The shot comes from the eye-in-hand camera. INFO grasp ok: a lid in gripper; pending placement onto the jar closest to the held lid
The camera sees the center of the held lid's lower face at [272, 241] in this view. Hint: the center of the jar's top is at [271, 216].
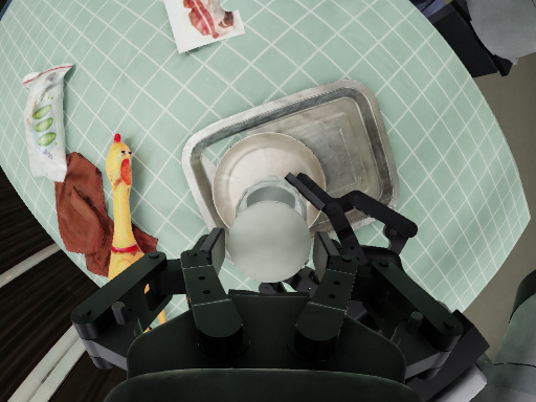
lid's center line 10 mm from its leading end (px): [272, 245]
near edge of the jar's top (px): [269, 183]
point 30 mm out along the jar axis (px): [272, 232]
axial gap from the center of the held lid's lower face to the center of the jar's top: 7 mm
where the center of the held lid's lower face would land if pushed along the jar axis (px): [271, 237]
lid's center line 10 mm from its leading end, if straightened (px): [272, 247]
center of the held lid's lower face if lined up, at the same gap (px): [271, 219]
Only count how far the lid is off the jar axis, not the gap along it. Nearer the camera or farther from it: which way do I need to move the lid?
Nearer the camera.
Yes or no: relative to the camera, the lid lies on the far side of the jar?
Yes
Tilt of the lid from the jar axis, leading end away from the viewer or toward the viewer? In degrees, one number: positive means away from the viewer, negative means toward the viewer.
11
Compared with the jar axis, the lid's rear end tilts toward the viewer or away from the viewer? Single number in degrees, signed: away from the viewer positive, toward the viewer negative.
-11
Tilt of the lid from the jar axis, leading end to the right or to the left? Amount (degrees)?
0°
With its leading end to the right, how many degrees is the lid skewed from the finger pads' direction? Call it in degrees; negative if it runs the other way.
0
